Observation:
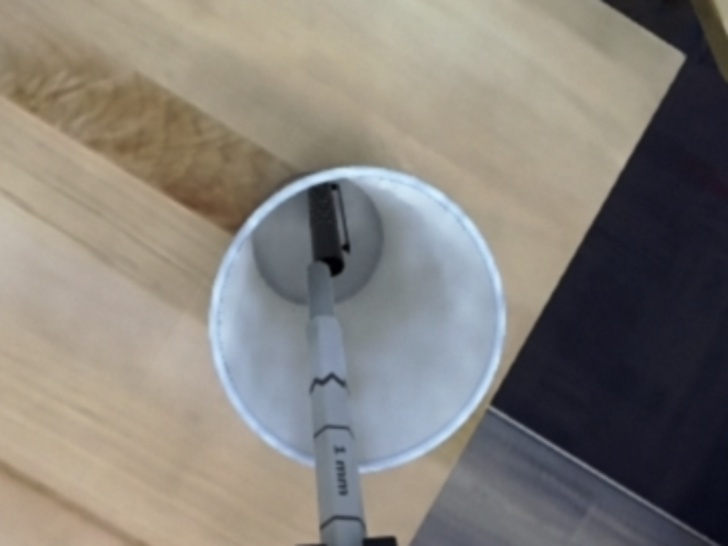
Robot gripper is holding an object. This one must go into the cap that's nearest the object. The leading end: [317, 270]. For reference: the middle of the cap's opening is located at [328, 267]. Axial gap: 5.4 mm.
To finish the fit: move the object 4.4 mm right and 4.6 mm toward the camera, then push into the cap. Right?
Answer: No. That move goes the wrong way. Swing the object's back end 7° away from the camera, pivoting on its leading end. Move the object 4.4 mm right and 4.6 mm away from the camera. Then guide it straight in.
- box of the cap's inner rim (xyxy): [315, 257, 342, 276]
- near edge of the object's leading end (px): [316, 261]
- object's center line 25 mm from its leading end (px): [322, 323]
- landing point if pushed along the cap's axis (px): [316, 259]
